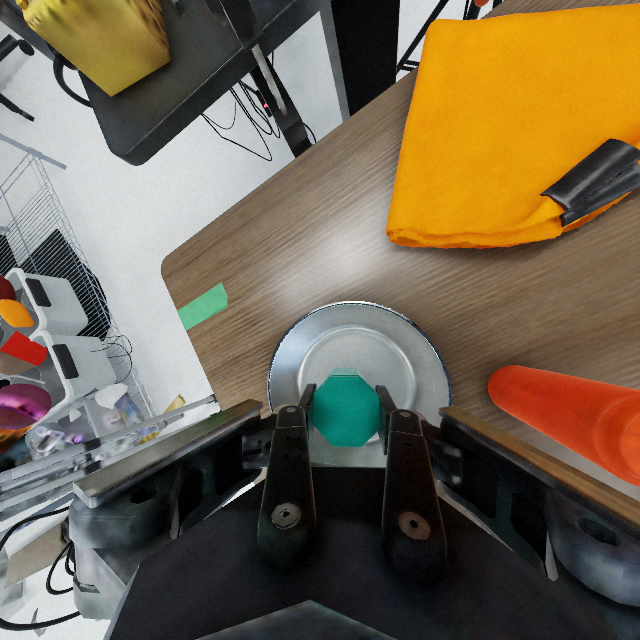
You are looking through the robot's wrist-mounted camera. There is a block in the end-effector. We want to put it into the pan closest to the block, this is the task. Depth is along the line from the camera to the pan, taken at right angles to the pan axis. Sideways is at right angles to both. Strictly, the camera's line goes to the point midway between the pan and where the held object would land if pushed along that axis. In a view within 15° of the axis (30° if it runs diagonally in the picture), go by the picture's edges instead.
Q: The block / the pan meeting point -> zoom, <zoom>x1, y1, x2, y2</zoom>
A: <zoom>150, 240, 470, 560</zoom>
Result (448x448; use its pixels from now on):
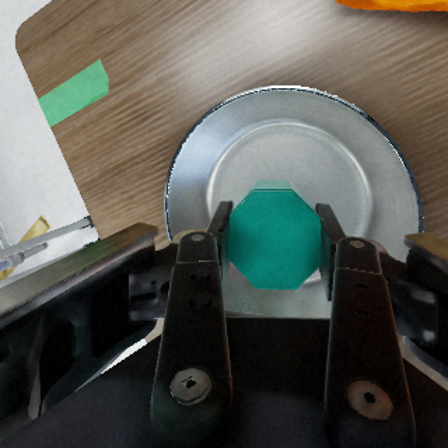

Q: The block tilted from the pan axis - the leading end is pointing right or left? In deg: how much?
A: 5.3 degrees left

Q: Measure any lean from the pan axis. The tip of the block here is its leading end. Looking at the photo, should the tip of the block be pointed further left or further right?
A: It should be pointed further right.

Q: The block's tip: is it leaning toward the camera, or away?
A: away

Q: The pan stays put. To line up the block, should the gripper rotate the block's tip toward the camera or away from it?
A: Rotate the tip 9.5° toward the camera.
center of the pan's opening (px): [280, 213]
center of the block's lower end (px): [274, 216]
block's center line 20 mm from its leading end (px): [274, 226]
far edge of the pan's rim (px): [236, 319]
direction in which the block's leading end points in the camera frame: [0.10, 0.10, 0.99]
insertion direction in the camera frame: [0.25, -0.01, 0.97]
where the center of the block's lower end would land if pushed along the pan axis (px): [276, 211]
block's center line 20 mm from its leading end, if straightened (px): [267, 231]
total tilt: 10.8 degrees
